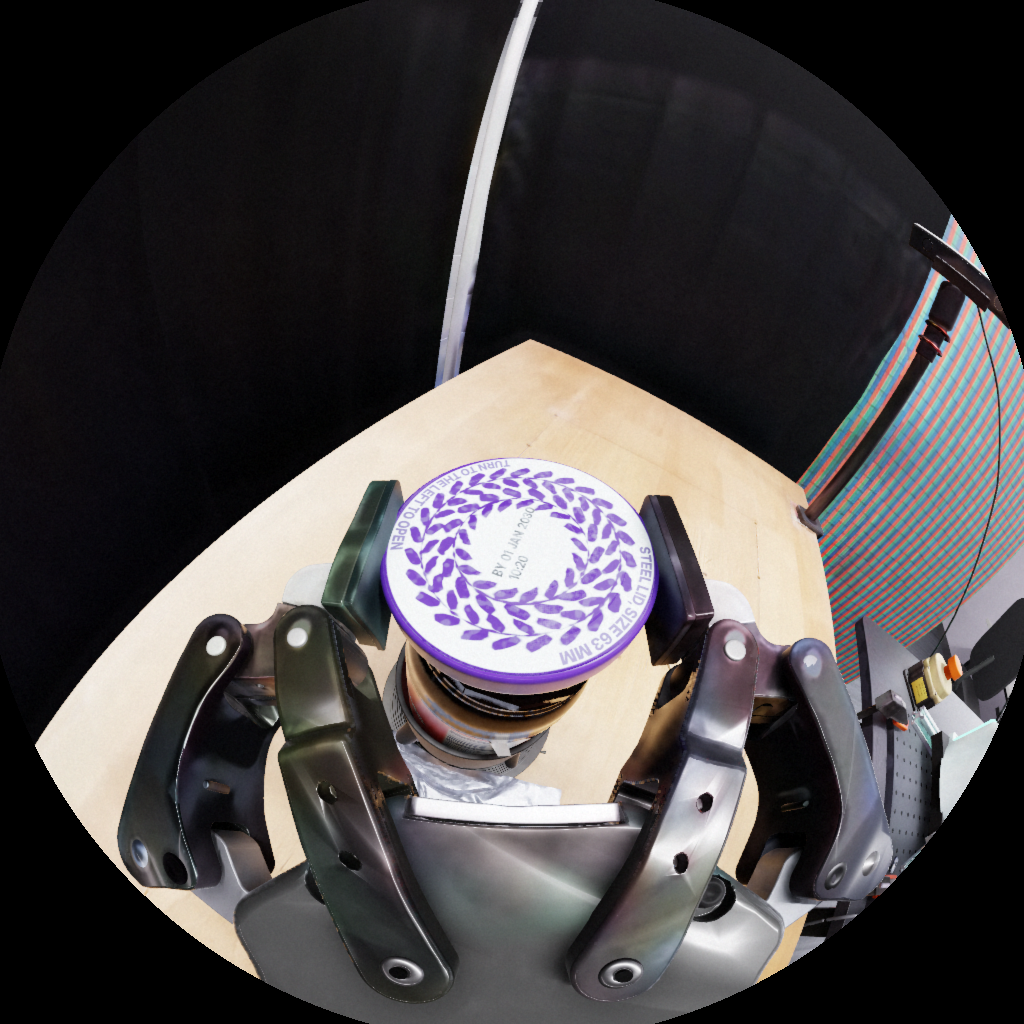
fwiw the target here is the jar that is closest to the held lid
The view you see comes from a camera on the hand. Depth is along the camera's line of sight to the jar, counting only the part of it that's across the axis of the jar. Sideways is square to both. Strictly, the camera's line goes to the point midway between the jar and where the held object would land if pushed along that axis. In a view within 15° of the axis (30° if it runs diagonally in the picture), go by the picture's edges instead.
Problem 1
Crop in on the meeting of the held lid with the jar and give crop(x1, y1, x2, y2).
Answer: crop(340, 430, 710, 800)
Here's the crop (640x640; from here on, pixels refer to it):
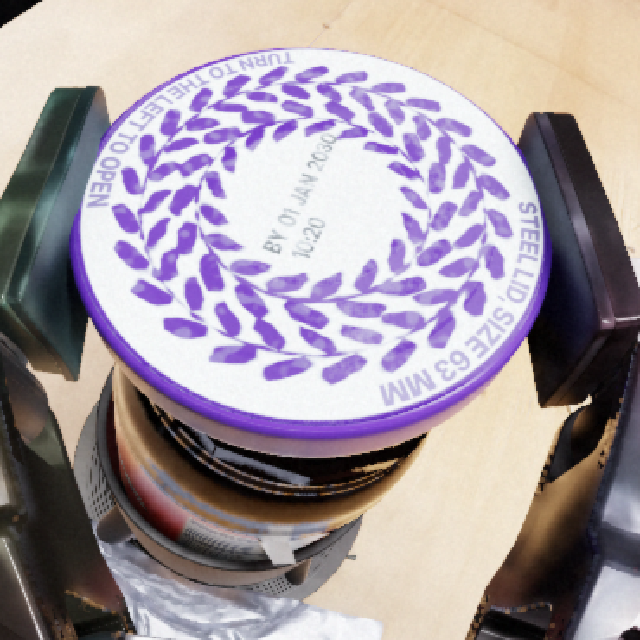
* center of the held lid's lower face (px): [310, 237]
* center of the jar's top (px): [310, 313]
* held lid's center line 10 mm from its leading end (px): [314, 193]
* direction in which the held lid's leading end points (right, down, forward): [-0.03, 0.71, 0.71]
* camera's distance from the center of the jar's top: 11.3 cm
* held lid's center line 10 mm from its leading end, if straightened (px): [328, 196]
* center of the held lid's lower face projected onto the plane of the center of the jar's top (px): [277, 312]
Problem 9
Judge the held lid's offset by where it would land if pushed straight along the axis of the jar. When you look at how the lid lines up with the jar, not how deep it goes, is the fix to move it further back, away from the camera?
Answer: Yes
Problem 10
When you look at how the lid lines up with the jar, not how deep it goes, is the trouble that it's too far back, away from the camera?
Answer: No
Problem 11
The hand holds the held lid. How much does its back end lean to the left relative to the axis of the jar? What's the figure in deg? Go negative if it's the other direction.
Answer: 11
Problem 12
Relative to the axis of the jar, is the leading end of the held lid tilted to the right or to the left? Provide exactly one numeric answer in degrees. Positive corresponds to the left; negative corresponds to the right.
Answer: -11
